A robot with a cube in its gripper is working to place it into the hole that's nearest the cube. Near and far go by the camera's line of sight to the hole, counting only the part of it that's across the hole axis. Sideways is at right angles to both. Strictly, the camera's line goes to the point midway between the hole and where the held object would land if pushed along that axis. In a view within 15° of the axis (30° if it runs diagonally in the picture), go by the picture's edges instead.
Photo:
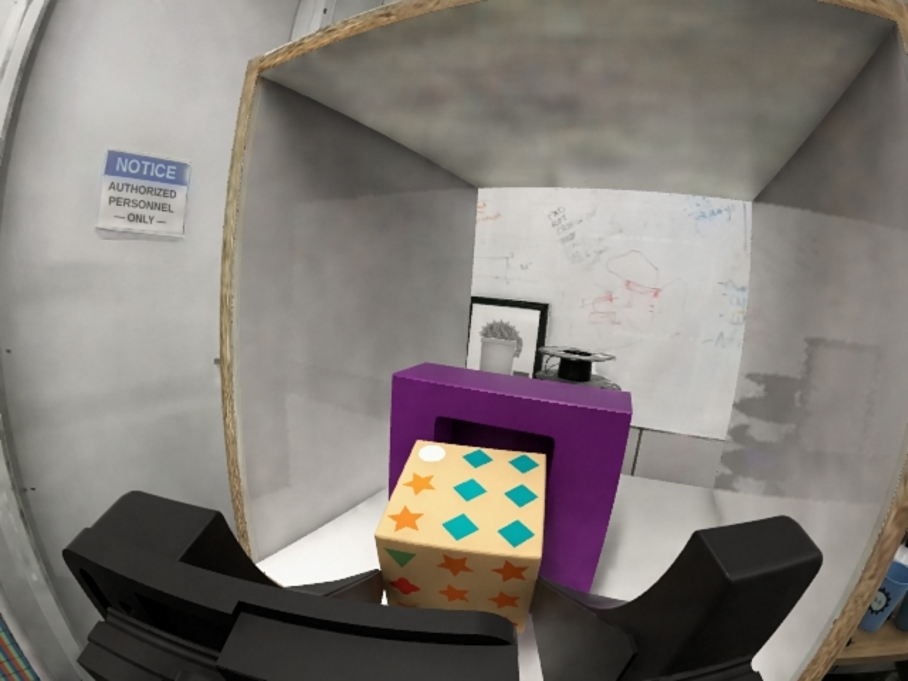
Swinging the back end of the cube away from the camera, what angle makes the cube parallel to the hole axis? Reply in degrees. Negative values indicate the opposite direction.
-9

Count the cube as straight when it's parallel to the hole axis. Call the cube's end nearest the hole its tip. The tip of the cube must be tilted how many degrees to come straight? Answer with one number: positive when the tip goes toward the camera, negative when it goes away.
-9°

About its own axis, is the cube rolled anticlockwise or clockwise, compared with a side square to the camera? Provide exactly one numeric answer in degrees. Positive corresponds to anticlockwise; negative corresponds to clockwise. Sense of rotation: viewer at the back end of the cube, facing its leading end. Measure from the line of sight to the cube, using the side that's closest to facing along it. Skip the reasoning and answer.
6

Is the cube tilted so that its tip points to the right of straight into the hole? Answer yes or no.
no

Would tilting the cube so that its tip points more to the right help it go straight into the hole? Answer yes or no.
yes

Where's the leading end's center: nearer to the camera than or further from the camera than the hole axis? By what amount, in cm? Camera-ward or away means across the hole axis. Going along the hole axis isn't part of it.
Nearer, 0.04 cm

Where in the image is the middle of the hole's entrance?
(487,482)

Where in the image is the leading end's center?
(478,492)

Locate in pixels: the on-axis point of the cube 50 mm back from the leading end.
(459,577)

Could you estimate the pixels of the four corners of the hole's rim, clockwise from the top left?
(435,414), (556,437), (537,545), (428,518)

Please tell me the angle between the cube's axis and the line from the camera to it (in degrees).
44°

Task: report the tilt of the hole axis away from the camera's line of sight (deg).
31°

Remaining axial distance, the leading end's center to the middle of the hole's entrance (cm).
1.33 cm

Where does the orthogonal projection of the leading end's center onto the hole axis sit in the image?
(478,493)

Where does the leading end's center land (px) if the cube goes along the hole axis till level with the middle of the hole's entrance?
(486,481)

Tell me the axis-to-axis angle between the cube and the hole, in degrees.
20°
